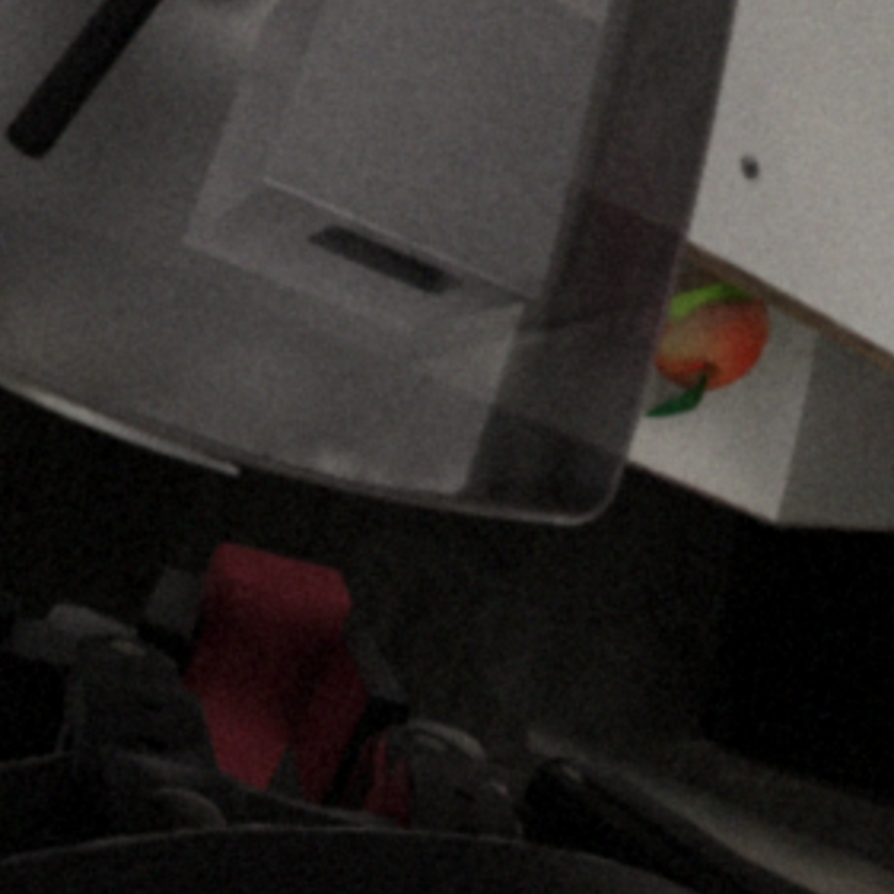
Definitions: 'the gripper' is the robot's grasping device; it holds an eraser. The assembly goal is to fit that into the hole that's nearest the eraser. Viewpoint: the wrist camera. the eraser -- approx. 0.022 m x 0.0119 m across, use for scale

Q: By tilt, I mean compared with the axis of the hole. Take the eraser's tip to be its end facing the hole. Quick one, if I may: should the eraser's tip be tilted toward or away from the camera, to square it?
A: Away
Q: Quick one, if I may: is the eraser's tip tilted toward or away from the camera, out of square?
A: Toward
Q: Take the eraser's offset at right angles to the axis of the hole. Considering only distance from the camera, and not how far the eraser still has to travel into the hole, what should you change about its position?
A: Move it closer to the camera
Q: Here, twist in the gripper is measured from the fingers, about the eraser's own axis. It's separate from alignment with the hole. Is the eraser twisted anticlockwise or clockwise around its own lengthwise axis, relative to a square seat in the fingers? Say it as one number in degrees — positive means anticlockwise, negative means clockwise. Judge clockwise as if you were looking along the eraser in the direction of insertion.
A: -10
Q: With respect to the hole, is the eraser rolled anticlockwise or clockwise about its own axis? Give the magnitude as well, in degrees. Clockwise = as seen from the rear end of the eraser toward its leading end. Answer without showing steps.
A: 2 degrees anticlockwise
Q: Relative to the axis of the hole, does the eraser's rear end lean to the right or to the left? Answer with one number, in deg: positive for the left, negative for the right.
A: 3
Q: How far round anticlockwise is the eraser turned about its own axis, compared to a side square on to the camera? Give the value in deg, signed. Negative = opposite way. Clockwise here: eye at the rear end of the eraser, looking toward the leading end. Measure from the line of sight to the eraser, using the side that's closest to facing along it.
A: -18
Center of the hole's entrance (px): (387, 261)
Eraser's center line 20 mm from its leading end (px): (244, 669)
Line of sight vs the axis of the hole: 74 degrees
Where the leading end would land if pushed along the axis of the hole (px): (384, 274)
